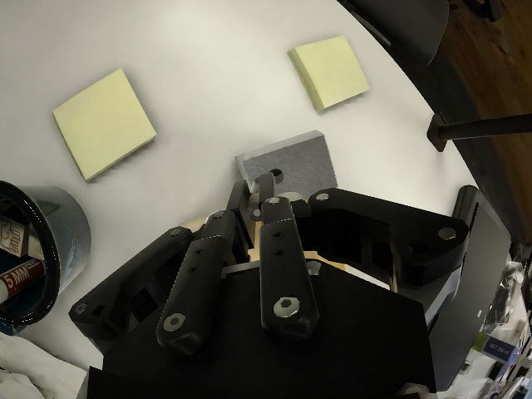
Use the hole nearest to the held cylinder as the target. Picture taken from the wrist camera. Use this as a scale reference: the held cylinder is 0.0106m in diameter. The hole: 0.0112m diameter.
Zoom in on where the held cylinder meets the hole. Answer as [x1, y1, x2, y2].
[210, 120, 310, 220]
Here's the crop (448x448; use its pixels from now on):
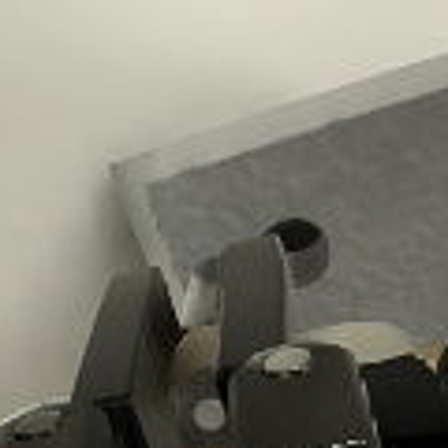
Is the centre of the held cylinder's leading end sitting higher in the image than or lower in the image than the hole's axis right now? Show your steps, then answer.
Leading end at [226, 289], hole at [293, 253]
Gap along the axis ≈ 16.4 mm
Pushed straight in, it lands at [230, 259]
Its miss has a component of 6.2 px toward the bottom of the picture
Scale that way ≈ 6.2 px/mm
Offset = 6.2 / 6.2 = 1.0 mm
So: Lower
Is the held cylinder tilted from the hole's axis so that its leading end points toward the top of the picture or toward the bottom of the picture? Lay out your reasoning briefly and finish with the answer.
Leading end at [226, 289]
30 mm back along its center line: [216, 367]
If it were straight, that would be at [216, 360]
The difference has a component of 6.9 px toward the bottom of the picture
At about 7.85 px/mm, that's 6.9 / 7.85 = 0.9 mm
Its tail end leans asin(0.9 / 30) = 2° that way, so its leading end points toward the top of the picture
So: Up
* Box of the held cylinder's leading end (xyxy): [188, 253, 263, 324]
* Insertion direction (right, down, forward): [0.02, -0.33, 0.94]
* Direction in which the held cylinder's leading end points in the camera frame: [0.02, -0.36, 0.93]
